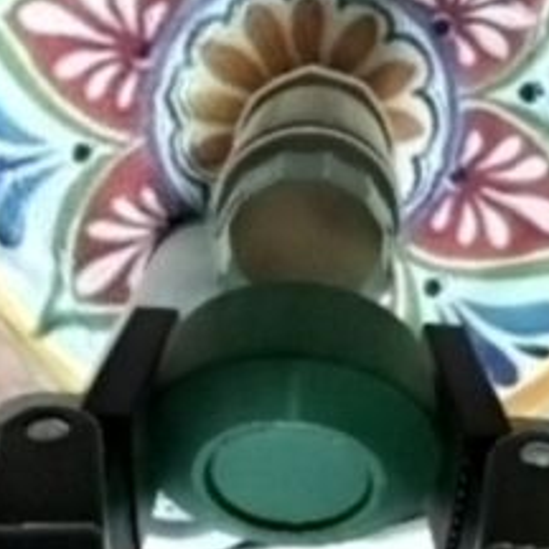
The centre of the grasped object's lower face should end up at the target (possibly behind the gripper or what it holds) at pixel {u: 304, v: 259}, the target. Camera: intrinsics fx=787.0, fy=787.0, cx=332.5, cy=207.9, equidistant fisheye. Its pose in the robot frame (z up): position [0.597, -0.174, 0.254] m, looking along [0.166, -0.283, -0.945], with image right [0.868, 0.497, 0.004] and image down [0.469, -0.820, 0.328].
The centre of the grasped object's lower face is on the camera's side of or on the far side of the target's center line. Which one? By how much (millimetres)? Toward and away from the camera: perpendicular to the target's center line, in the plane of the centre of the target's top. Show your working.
Leading end at [295, 386], target at [304, 259]
Gap along the axis ≈ 35.5 mm
Pushed straight on, it lands at [303, 285]
Its miss has a component of 26.1 px away from the camera
Scale that way ≈ 4.89 px/mm
Offset = 26.1 / 4.89 = 5.3 mm
Answer: far side, 5.3 mm

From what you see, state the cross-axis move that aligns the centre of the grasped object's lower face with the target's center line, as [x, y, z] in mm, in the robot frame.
[-2.4, 4.8, 0.0]

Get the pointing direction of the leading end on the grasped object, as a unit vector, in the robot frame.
[-0.09, 0.21, -0.97]

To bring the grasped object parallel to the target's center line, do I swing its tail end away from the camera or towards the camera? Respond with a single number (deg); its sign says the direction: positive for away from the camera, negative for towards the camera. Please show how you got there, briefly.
Leading end at [295, 386]
10 mm back along its center line: [292, 437]
If it were straight, that would be at [293, 424]
The difference has a component of 13.3 px away from the camera
At about 5.86 px/mm, that's 13.3 / 5.86 = 2.3 mm
Its tail end leans asin(2.3 / 10) = 13° that way, so its leading end points towards the camera
Answer: -13

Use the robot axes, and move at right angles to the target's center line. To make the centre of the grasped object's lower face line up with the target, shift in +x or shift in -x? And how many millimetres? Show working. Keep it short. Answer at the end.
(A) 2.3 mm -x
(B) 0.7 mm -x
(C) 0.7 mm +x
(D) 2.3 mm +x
Move right ≈ -0.1 mm, along [0.91, 0.42, 0.00]
Move away from the camera ≈ -5.3 mm, along [0.42, -0.91, 0.00]
x: -0.1 × 0.91 + -5.3 × 0.42 = -2.3 mm
Answer: A

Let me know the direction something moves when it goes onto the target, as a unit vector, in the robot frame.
[0.00, 0.00, -1.00]

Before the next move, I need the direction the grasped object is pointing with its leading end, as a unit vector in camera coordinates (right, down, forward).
[0.02, -0.53, 0.85]

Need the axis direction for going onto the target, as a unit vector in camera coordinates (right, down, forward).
[0.00, -0.33, 0.94]

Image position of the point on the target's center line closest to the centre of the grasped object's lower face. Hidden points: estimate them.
[297, 355]

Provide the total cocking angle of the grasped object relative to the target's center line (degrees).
13 degrees
